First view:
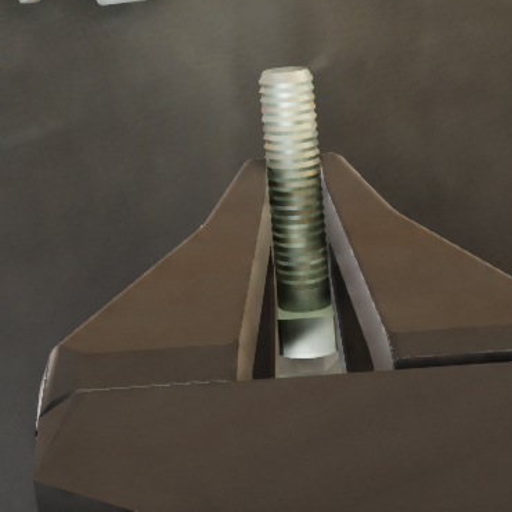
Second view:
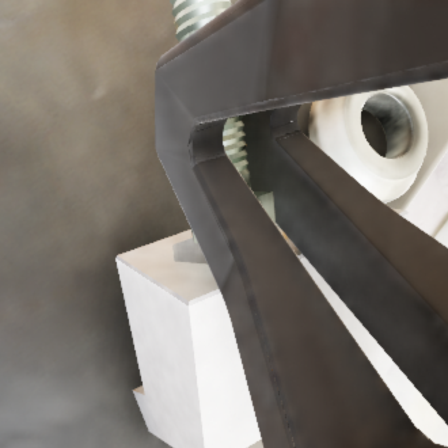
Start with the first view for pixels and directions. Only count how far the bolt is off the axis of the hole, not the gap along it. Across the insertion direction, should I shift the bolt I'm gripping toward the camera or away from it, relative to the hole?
I should shift it away from the camera.
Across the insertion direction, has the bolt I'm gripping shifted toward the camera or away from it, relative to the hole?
It has shifted toward the camera.
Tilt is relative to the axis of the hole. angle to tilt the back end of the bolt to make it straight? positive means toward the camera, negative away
+8°
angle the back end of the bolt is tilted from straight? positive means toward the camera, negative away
-8°
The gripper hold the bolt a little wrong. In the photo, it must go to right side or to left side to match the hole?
Left side
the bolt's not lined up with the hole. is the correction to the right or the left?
to the left
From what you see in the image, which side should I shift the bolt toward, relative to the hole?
The left
